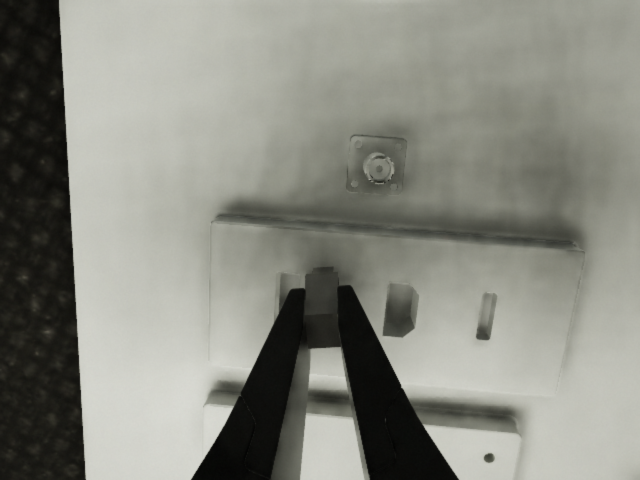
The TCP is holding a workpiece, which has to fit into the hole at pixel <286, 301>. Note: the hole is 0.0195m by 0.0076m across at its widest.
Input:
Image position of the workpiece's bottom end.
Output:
x=325, y=294

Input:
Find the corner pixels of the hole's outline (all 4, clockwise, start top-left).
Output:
x=276, y=271, x=300, y=273, x=296, y=330, x=273, y=328

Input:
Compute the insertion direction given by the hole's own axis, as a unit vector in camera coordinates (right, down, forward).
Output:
[0.05, -0.23, 0.97]

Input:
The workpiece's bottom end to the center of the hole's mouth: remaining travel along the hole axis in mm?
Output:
2 mm

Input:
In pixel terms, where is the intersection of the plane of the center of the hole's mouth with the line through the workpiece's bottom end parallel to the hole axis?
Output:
x=326, y=292

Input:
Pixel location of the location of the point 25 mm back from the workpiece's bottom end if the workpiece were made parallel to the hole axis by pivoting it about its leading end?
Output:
x=321, y=327

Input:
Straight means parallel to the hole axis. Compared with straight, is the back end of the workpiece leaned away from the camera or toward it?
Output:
Away from the camera

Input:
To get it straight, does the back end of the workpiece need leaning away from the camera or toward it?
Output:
Toward the camera

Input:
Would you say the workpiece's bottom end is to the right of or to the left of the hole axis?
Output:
Right

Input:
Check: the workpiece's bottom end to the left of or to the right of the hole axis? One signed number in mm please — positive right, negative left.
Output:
12

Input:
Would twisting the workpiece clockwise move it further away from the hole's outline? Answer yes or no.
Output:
No

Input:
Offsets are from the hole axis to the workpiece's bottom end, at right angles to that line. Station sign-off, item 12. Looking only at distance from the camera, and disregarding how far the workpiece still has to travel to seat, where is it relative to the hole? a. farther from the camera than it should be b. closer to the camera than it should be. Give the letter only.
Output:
b
